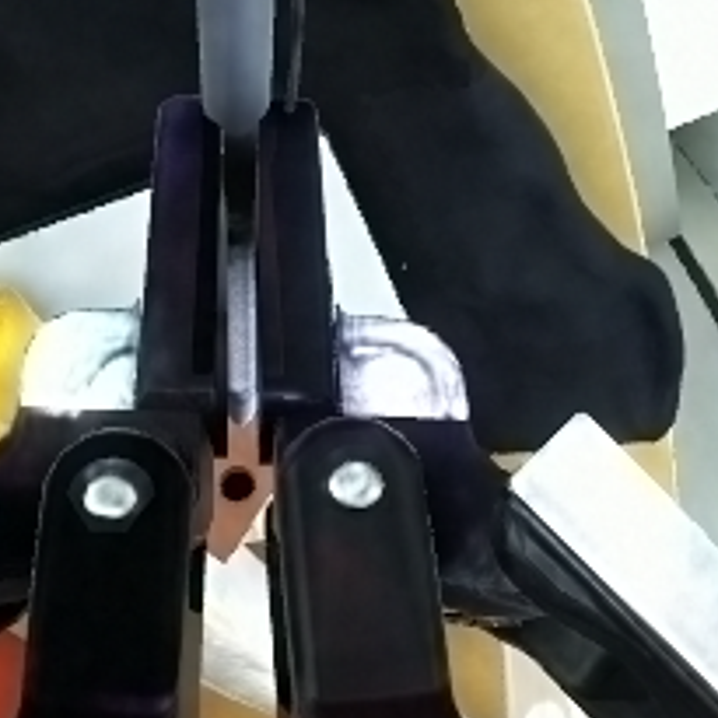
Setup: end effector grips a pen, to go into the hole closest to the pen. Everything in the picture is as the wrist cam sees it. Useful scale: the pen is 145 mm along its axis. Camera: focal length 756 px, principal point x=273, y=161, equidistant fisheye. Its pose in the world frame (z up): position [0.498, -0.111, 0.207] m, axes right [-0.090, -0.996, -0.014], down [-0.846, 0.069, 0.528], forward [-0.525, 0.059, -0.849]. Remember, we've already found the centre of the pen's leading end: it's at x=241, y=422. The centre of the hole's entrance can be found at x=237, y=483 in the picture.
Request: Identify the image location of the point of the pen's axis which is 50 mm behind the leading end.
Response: x=239, y=332
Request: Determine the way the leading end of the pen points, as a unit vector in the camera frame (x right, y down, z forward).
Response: [-0.03, 0.62, 0.78]
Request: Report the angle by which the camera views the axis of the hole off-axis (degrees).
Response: 4 degrees
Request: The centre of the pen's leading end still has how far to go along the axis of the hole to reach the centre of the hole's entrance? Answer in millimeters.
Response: Can't tell exactly from nearly end-on: probably 0 to 17 mm. A look from the side would help.
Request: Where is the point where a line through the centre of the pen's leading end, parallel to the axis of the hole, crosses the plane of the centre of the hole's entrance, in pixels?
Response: x=241, y=430
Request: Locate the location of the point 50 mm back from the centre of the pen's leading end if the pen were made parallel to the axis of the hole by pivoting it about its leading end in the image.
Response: x=239, y=378
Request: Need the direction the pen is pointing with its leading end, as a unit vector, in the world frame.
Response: [-0.93, 0.12, -0.34]
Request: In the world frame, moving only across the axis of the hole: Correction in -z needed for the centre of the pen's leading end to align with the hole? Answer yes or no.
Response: no
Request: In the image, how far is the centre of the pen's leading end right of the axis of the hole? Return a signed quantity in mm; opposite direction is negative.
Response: 1
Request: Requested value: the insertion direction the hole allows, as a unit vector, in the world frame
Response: [-0.86, 0.12, -0.49]
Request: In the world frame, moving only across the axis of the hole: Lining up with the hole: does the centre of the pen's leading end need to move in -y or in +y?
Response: +y
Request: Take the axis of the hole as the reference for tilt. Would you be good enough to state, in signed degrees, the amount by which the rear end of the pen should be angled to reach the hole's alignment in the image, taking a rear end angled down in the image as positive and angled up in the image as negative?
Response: +10°
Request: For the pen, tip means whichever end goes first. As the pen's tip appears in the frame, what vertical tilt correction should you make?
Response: Tip tilted up
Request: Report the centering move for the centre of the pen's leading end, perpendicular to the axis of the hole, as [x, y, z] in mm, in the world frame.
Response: [-6.5, 1.3, 11.8]
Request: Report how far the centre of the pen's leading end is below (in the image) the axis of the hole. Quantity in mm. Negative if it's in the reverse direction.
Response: -14
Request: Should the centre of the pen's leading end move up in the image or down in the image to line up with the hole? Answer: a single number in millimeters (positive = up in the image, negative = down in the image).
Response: -14
